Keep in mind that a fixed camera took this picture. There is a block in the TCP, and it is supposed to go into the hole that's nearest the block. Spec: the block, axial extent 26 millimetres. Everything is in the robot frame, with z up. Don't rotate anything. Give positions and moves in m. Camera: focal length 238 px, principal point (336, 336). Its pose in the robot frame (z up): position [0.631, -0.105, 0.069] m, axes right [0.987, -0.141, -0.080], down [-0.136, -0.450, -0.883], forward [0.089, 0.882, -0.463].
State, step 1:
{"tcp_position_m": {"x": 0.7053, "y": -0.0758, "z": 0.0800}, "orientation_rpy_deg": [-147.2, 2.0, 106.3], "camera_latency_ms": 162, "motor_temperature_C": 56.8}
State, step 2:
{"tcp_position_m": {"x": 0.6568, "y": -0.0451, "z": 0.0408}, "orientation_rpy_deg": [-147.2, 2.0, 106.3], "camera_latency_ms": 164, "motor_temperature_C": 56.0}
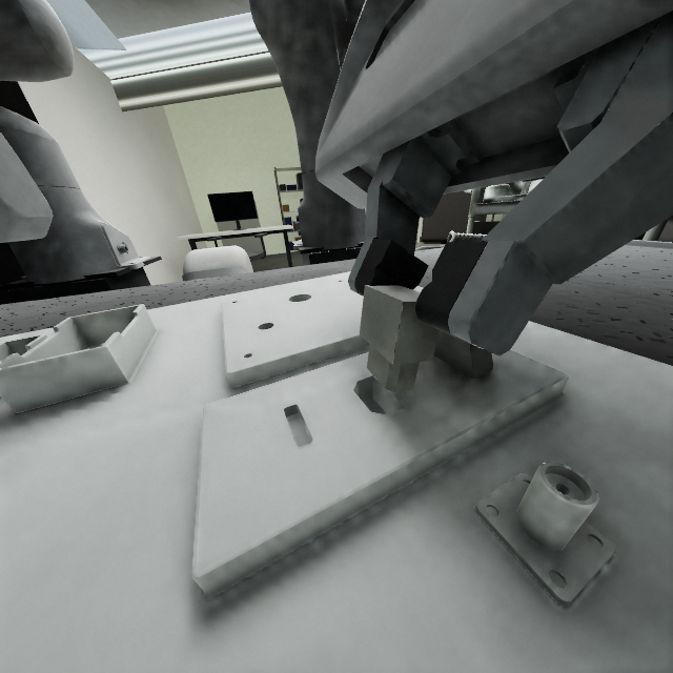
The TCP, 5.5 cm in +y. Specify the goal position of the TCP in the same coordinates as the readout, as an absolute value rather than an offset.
{"x": 0.6568, "y": 0.0099, "z": 0.0408}

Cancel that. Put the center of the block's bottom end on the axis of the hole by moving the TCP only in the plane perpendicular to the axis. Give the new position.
{"x": 0.6535, "y": -0.0429, "z": 0.0408}
